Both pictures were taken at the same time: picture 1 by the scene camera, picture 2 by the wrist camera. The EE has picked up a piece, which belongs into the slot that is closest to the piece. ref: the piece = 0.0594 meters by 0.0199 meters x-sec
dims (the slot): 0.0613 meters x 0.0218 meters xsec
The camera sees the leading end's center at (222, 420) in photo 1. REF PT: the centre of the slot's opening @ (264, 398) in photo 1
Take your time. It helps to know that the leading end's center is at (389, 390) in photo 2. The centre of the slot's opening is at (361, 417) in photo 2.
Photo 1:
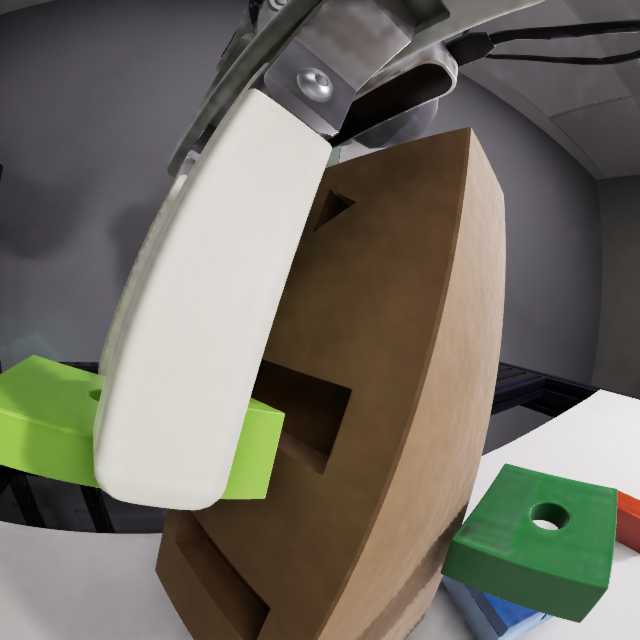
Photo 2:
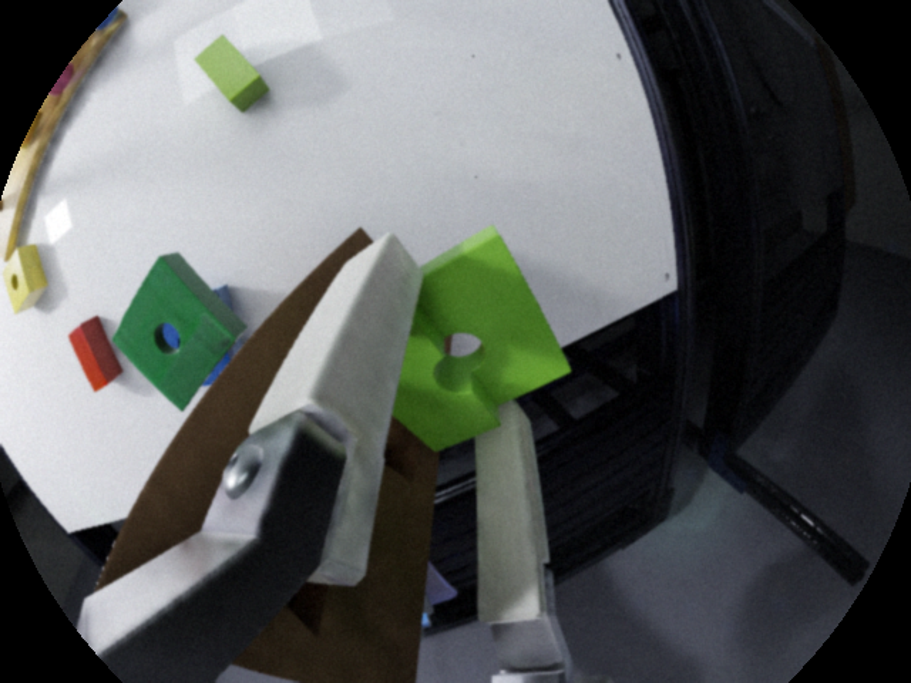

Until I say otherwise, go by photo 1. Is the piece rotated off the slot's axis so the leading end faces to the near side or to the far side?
Near side
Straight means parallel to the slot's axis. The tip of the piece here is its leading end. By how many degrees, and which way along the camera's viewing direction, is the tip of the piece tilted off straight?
5° toward the camera
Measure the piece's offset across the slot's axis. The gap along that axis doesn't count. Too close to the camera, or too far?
Too far.
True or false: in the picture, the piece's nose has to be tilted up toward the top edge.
False
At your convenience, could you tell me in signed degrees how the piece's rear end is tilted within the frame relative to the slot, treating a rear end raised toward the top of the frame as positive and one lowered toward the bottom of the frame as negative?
-3°
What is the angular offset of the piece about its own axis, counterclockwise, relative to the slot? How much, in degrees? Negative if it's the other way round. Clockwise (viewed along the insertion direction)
3
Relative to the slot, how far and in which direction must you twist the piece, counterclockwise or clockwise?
Twist it 3° clockwise.
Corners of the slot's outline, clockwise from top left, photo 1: (231, 347), (352, 389), (322, 475), (213, 401)
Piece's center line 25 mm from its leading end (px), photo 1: (137, 403)
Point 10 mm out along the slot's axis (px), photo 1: (237, 390)
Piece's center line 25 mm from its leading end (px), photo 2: (447, 361)
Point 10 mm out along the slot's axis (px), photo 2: (379, 407)
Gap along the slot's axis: 10.8 mm
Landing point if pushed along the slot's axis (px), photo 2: (370, 400)
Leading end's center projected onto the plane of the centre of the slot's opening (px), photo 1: (252, 425)
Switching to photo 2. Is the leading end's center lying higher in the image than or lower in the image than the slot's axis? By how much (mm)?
3.9 mm higher
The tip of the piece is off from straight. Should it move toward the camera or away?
away
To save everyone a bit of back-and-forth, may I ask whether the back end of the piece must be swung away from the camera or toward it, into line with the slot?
Toward
